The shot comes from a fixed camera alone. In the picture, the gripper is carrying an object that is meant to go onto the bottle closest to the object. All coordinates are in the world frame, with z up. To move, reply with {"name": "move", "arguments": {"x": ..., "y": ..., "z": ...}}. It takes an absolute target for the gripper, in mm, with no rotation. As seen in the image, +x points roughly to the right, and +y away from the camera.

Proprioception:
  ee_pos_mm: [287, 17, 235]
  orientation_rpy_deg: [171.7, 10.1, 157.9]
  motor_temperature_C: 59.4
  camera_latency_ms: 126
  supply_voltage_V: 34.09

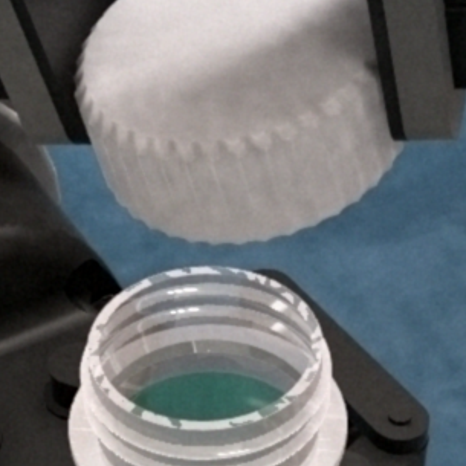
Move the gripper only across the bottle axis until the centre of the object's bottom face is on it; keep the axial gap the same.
{"name": "move", "arguments": {"x": 280, "y": 13, "z": 235}}

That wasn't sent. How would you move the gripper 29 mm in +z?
{"name": "move", "arguments": {"x": 287, "y": 17, "z": 264}}
